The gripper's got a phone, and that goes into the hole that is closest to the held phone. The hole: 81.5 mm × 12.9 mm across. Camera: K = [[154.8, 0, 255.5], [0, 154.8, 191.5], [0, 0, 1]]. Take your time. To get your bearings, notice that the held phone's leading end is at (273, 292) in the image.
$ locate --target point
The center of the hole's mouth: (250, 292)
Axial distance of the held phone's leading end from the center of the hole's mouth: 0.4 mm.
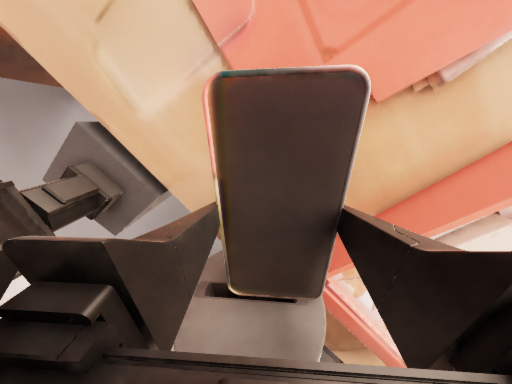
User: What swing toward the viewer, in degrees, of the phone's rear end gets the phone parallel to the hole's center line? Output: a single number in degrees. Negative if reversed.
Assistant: 0
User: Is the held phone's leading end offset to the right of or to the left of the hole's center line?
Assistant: right
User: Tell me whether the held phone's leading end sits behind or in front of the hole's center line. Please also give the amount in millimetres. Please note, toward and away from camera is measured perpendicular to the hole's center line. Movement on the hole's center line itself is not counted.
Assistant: 1.0 mm in front
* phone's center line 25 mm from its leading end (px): (274, 272)
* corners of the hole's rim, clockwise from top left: (208, 282), (295, 288), (297, 303), (203, 296)
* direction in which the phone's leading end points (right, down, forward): [0.02, 0.92, 0.40]
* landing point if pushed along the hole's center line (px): (273, 293)
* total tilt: 1°
